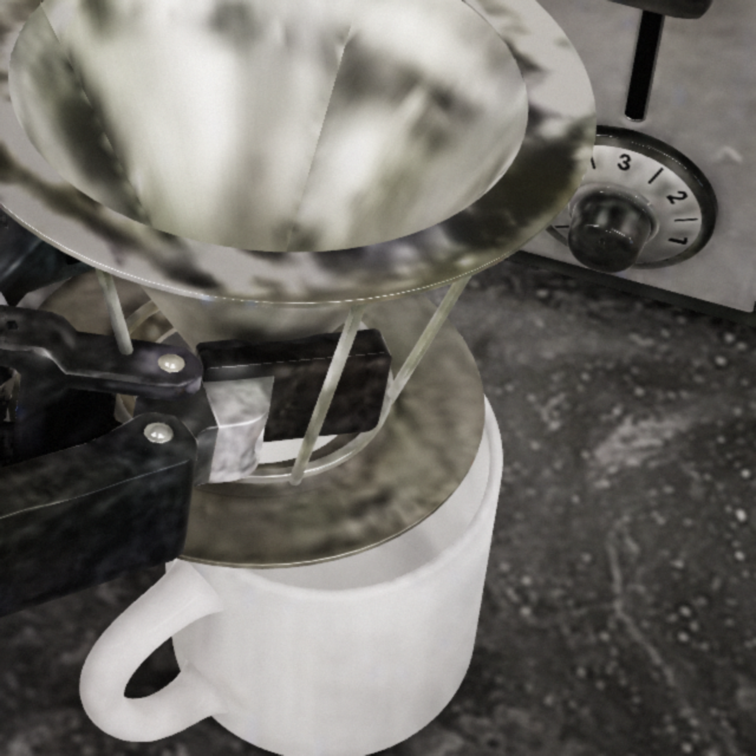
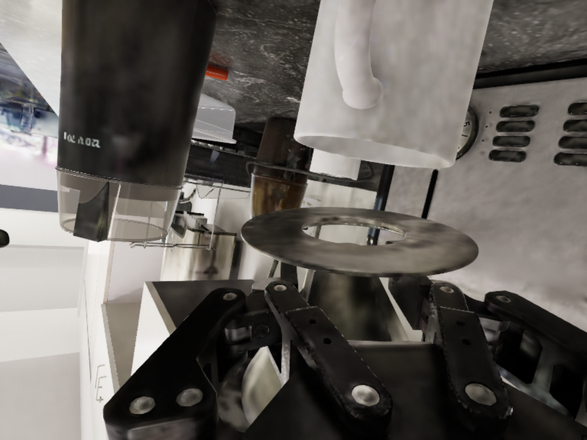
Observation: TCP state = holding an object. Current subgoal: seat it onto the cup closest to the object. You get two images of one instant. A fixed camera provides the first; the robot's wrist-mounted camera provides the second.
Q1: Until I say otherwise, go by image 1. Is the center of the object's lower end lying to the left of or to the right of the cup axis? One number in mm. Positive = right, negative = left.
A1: -18.0
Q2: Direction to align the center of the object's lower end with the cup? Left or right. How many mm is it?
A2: 18.0 mm right
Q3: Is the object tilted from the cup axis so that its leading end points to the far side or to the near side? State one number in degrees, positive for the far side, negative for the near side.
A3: -11
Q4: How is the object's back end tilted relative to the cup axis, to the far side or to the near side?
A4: Far side
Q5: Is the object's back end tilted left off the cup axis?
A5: No
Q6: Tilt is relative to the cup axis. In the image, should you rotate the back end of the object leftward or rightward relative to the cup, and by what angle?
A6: Leftward, 4°
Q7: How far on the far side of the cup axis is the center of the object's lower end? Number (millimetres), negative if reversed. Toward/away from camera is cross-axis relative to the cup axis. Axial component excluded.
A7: -10.6
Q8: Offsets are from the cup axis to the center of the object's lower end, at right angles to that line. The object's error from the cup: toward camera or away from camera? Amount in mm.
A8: Toward camera, 10.6 mm.
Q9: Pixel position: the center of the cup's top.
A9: [329, 448]
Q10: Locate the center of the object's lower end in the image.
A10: [247, 391]
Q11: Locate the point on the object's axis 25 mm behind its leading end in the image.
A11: [255, 303]
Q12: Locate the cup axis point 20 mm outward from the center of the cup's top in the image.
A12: [331, 397]
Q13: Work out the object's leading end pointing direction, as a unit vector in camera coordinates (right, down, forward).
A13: [-0.10, 0.72, 0.69]
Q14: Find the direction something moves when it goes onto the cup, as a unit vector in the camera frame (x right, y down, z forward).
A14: [-0.04, 0.58, 0.81]
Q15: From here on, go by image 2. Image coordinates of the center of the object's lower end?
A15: [352, 228]
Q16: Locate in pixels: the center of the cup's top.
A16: [369, 153]
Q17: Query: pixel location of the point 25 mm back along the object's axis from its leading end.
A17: [348, 279]
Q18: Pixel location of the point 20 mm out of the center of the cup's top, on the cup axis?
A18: [361, 192]
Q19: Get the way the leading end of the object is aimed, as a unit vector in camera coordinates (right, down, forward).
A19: [0.03, -0.97, -0.24]
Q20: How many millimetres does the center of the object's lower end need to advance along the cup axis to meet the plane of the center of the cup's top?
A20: 36.9 mm
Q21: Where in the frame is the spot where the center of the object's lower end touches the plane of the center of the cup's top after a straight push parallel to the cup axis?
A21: [370, 147]
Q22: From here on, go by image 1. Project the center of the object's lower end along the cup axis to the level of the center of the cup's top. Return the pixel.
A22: [248, 486]
